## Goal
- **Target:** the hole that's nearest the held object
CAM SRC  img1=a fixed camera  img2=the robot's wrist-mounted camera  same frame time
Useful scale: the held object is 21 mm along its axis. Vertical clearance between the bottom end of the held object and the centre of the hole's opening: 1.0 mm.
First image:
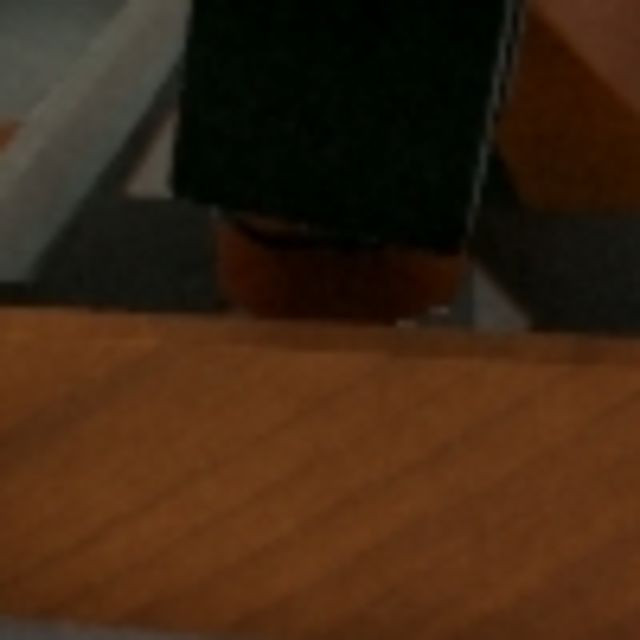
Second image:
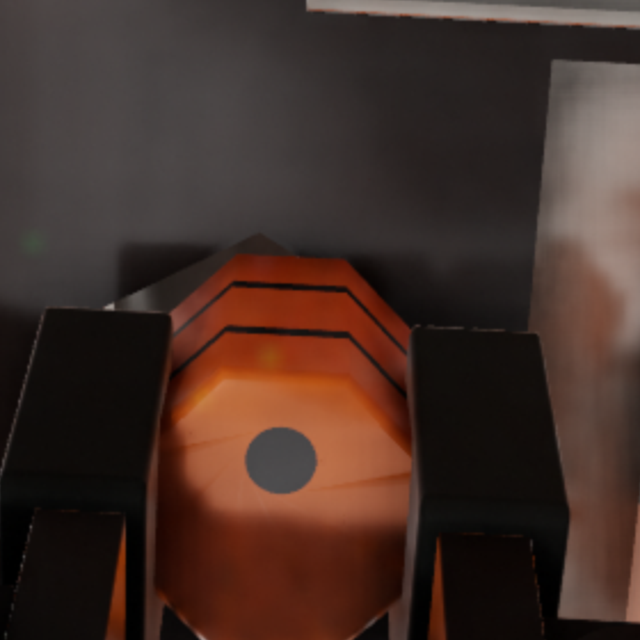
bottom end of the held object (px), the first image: x=345, y=283
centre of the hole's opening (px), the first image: x=372, y=313
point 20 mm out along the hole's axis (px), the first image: x=352, y=22
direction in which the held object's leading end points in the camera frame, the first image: [0.12, 0.94, 0.33]
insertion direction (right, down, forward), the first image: [0.11, 0.93, 0.34]
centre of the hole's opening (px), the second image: x=251, y=400
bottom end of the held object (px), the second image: x=285, y=376
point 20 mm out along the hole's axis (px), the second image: x=234, y=538
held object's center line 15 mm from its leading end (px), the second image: x=280, y=472
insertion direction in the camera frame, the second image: [0.06, -0.27, 0.96]
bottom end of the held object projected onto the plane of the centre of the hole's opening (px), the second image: x=285, y=370
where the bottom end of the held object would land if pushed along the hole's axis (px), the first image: x=346, y=297
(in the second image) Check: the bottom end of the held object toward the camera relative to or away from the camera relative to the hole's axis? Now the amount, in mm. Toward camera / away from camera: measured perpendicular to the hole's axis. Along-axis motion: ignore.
2 mm toward
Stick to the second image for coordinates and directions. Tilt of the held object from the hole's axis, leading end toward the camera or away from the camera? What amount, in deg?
0°
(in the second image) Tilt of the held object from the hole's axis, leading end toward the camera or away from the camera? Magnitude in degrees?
0°
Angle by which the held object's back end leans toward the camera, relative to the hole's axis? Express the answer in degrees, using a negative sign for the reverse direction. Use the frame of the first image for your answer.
-1
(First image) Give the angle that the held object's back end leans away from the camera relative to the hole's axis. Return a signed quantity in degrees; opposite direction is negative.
1
